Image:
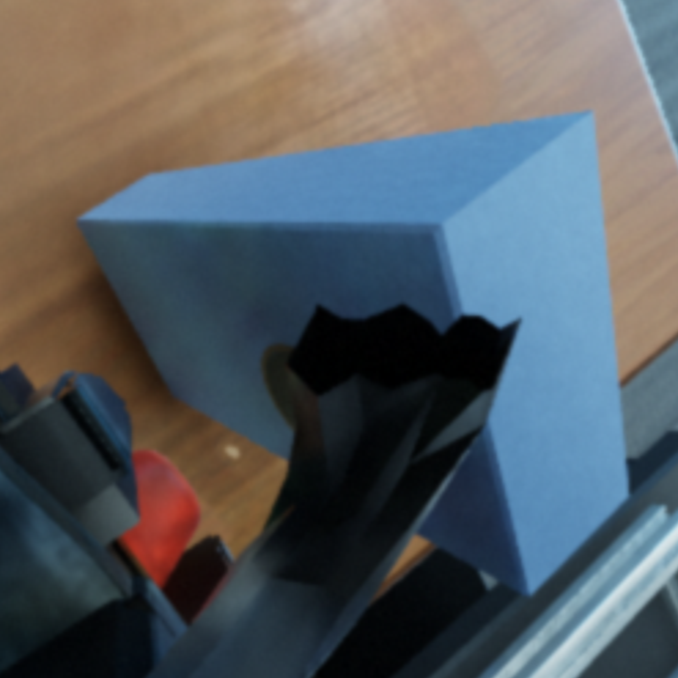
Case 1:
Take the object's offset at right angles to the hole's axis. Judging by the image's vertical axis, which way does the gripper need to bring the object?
Down
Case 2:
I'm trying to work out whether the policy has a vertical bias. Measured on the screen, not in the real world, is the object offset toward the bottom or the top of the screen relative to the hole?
Top
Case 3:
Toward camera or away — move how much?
6.2 mm toward the camera.
